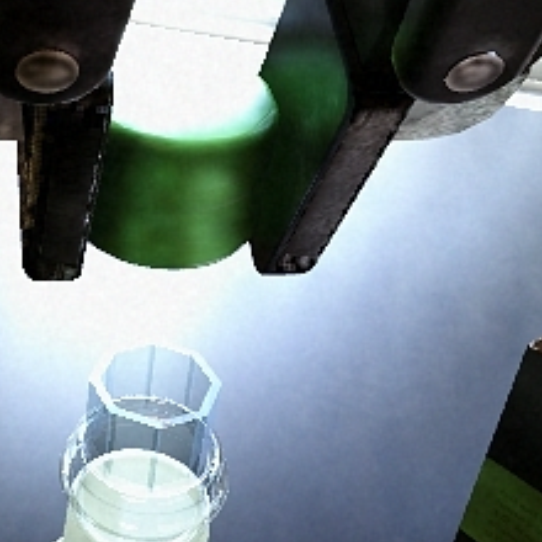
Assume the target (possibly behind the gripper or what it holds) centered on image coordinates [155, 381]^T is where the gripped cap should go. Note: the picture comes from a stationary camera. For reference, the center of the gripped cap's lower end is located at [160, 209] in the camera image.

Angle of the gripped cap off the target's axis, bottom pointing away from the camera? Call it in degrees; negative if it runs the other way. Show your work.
If it were straight, the gripped cap would be seen about 59° from end-on
It's seen about 53° from end-on
Its back end leans 59 - 53 = 6° nearer to the camera, so its bottom points further from the camera
So: 6
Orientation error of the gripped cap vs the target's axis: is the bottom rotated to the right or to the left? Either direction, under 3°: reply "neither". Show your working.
Bottom at [160, 209]
10 mm back along its center line: [169, 144]
If it were straight, that would be at [168, 140]
The difference has a component of 1.7 px to the right
At about 8.07 px/mm, that's 1.7 / 8.07 = 0.2 mm
Its back end leans asin(0.2 / 10) = 1° that way, so its bottom points to the left
So: neither
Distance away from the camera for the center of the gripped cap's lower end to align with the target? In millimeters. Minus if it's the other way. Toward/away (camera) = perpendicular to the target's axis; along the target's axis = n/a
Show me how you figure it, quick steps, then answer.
Bottom at [160, 209], target at [155, 381]
Gap along the axis ≈ 33.9 mm
Pushed straight on, it lands at [138, 401]
Its miss has a component of 22.1 px nearer to the camera
Scale that way ≈ 4.47 px/mm
Offset = 22.1 / 4.47 = 4.9 mm
So: 4.9
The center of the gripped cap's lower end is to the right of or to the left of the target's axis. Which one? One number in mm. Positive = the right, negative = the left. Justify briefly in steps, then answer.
Bottom at [160, 209], target at [155, 381]
Gap along the axis ≈ 33.9 mm
Pushed straight on, it lands at [138, 401]
Its miss has a component of 14.9 px to the left
Scale that way ≈ 6.59 px/mm
Offset = 14.9 / 6.59 = 2.3 mm
So: -2.3
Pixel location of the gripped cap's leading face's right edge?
[257, 222]
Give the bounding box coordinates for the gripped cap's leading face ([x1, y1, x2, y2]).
[62, 154, 257, 273]
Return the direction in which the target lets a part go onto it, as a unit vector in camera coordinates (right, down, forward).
[-0.08, 0.83, 0.55]
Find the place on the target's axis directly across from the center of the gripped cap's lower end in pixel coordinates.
[179, 192]
